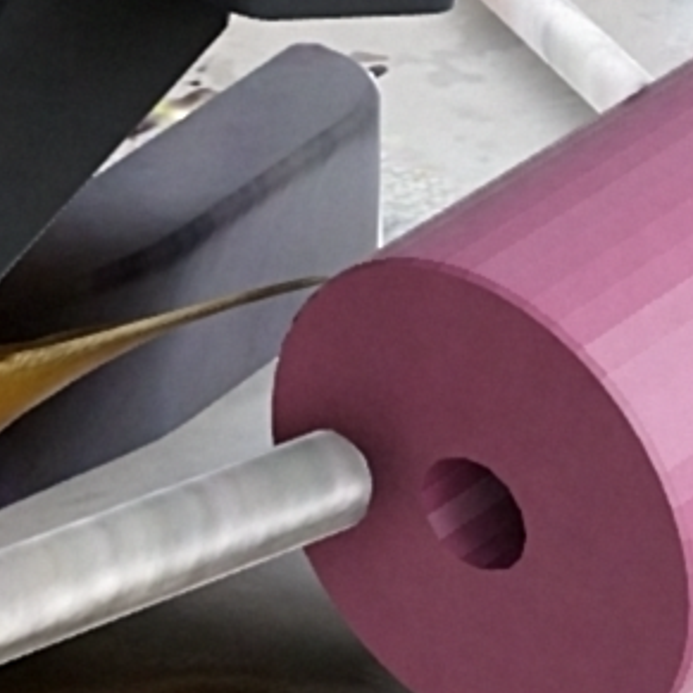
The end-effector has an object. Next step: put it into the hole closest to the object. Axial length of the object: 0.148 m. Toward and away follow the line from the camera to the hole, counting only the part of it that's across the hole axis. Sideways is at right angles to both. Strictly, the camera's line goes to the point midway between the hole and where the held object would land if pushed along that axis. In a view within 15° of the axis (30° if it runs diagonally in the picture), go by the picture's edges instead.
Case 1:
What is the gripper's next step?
Swing the object's back end 10° down in the image and 2° toward the camera, pivoting on its leading end. Move the object 8 mm down in the image and 5 mm toward the camera. Then guide it straight in.

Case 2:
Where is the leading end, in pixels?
(349, 473)

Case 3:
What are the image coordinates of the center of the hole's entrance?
(473, 514)

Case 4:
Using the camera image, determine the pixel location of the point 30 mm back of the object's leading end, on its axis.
(27, 591)

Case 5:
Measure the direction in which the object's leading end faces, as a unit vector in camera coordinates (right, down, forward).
[0.77, -0.27, 0.57]

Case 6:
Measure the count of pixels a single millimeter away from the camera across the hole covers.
8.6

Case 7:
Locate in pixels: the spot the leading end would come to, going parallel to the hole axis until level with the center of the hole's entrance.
(379, 453)
